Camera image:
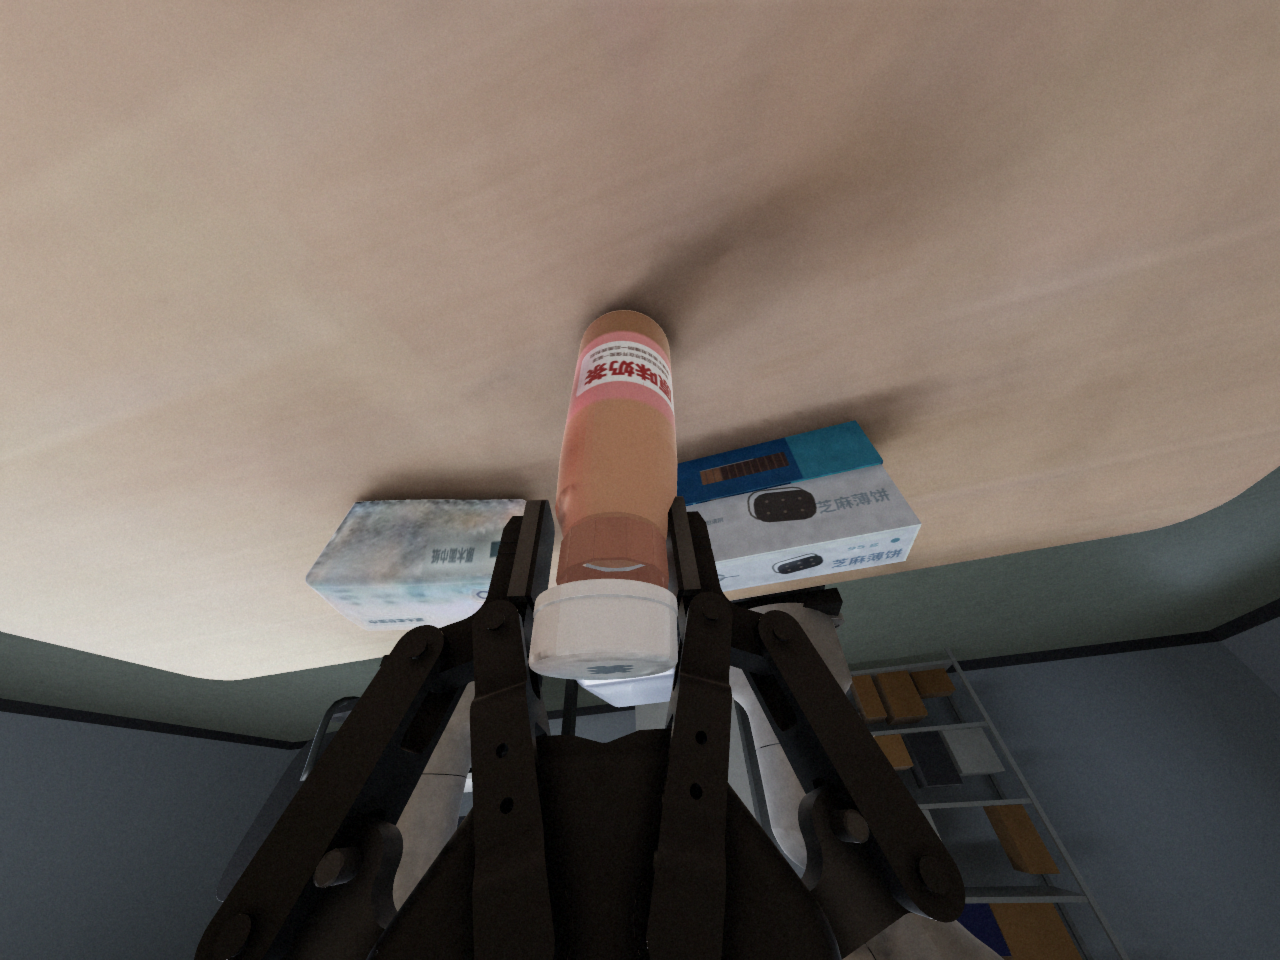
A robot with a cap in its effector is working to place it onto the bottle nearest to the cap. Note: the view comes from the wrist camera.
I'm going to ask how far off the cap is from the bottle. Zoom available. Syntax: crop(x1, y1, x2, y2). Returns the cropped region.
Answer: crop(480, 480, 730, 730)
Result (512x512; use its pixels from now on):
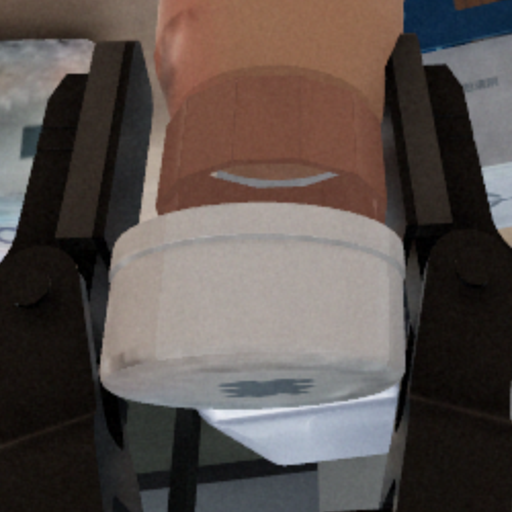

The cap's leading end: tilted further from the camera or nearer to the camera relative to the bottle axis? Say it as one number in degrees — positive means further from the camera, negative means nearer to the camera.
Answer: -7

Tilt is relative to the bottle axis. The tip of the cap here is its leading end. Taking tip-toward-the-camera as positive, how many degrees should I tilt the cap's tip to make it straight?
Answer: -7 degrees

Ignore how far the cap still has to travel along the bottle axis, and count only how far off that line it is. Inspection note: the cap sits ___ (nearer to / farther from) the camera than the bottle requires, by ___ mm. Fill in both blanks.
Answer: Nearer to, 3 mm

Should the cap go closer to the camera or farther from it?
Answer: Farther

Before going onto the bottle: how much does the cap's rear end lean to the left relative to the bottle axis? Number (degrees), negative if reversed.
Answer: 0

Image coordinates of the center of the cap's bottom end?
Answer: (260, 254)

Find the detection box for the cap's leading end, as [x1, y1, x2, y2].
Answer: [113, 201, 403, 293]

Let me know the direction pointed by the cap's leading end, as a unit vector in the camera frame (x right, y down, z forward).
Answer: [-0.03, -0.81, 0.58]

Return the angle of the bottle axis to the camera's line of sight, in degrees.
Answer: 63

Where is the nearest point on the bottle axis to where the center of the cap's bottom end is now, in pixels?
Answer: (272, 261)

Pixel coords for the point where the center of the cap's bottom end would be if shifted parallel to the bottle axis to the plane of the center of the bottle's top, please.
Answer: (261, 211)

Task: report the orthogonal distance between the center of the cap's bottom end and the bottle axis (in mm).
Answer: 3
